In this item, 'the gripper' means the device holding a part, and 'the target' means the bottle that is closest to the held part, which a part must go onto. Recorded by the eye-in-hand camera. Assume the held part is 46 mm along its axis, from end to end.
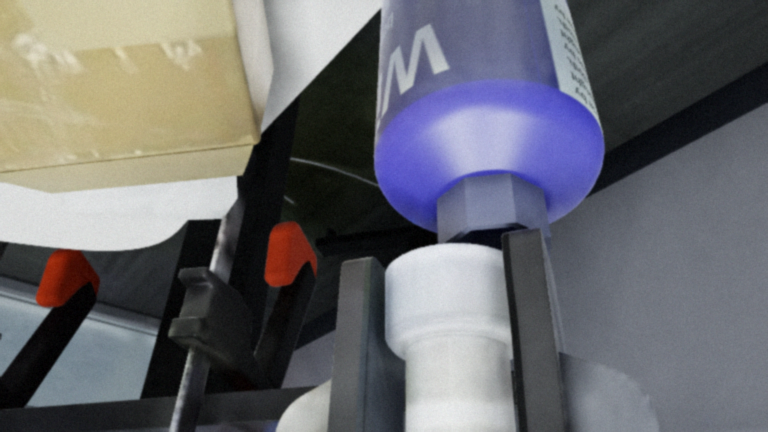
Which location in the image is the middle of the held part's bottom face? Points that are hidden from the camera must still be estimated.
[453, 276]

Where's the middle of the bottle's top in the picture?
[494, 254]

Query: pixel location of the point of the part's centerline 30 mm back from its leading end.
[460, 426]

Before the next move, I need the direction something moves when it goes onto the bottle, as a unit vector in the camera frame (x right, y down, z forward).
[0.03, -0.82, 0.57]

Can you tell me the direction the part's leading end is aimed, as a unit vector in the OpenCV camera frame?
[0.03, -0.84, 0.54]

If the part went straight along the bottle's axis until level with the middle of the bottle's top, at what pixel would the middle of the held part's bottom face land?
[453, 267]

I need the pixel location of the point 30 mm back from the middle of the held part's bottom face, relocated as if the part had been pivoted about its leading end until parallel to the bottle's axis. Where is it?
[460, 425]

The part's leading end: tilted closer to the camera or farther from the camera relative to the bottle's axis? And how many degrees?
closer, 2 degrees

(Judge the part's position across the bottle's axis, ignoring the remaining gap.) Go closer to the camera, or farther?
Closer.

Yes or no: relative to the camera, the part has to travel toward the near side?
Yes

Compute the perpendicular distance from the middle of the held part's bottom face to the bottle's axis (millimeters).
10 mm
